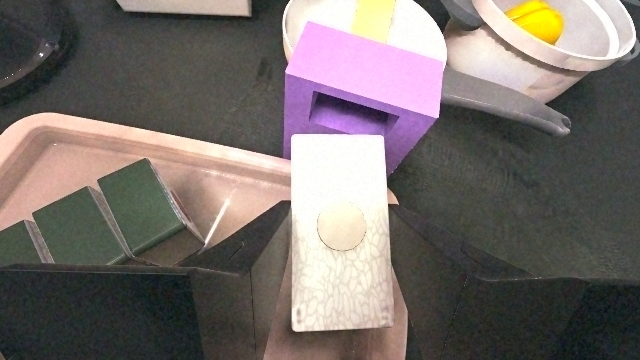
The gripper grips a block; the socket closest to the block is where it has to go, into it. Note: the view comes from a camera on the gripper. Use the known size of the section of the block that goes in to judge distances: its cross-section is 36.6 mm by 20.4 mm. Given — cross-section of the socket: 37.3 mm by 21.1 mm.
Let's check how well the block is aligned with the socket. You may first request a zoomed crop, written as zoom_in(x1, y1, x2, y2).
zoom_in(140, 0, 480, 340)
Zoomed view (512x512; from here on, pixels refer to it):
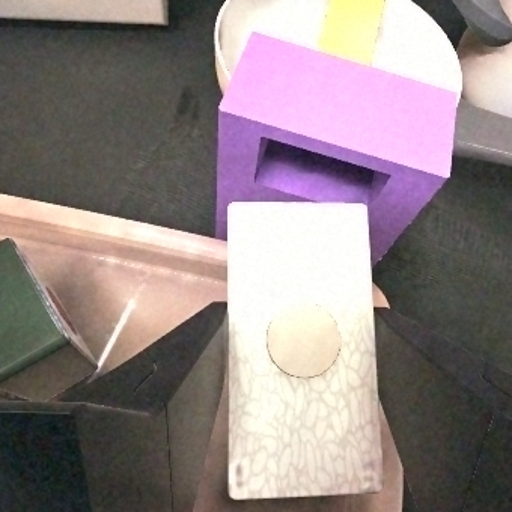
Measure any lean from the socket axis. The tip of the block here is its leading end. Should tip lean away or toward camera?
away
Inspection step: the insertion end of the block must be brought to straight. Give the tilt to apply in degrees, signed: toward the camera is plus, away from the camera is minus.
-14°
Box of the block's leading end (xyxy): [228, 200, 367, 226]
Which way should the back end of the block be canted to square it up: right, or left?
It should be canted left.
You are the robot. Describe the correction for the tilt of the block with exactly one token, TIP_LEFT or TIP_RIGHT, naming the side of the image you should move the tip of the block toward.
TIP_RIGHT
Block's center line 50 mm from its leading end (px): (298, 398)
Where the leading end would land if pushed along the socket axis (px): (304, 175)
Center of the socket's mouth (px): (317, 179)
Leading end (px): (293, 214)
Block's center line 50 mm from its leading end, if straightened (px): (243, 389)
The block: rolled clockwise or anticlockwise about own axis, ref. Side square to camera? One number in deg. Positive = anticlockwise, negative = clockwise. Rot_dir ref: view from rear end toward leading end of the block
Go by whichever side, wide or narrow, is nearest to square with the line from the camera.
-9
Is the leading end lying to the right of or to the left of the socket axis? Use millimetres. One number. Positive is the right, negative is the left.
-4.0
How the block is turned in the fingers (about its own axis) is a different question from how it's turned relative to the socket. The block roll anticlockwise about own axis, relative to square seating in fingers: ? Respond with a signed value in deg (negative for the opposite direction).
-3
